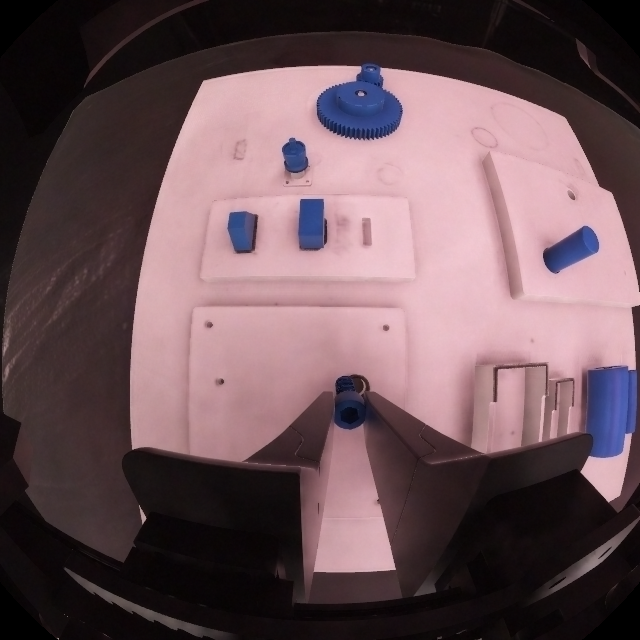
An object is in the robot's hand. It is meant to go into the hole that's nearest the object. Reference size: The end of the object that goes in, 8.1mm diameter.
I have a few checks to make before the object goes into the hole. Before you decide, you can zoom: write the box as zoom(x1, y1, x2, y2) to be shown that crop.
zoom(300, 350, 400, 450)
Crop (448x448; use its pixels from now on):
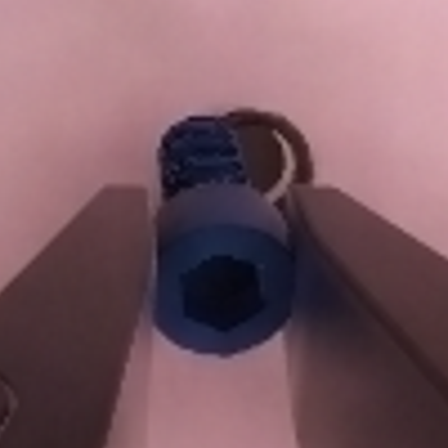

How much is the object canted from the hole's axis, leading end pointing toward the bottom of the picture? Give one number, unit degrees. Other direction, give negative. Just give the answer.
-21

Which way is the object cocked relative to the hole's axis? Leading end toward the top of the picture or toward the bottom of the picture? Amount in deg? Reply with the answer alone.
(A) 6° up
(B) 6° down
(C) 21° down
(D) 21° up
D
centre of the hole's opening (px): [253, 167]
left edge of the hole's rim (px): [211, 167]
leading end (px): [198, 150]

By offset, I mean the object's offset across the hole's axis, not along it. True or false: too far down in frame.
False

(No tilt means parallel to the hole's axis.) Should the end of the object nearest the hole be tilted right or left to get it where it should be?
right

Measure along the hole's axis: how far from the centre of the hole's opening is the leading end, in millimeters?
Can't tell exactly when looking along the axis: probably 4 to 19 mm. A side view would settle it.
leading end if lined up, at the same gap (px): [260, 173]
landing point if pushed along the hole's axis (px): [194, 145]
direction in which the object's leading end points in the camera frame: [0.01, -0.20, 0.98]
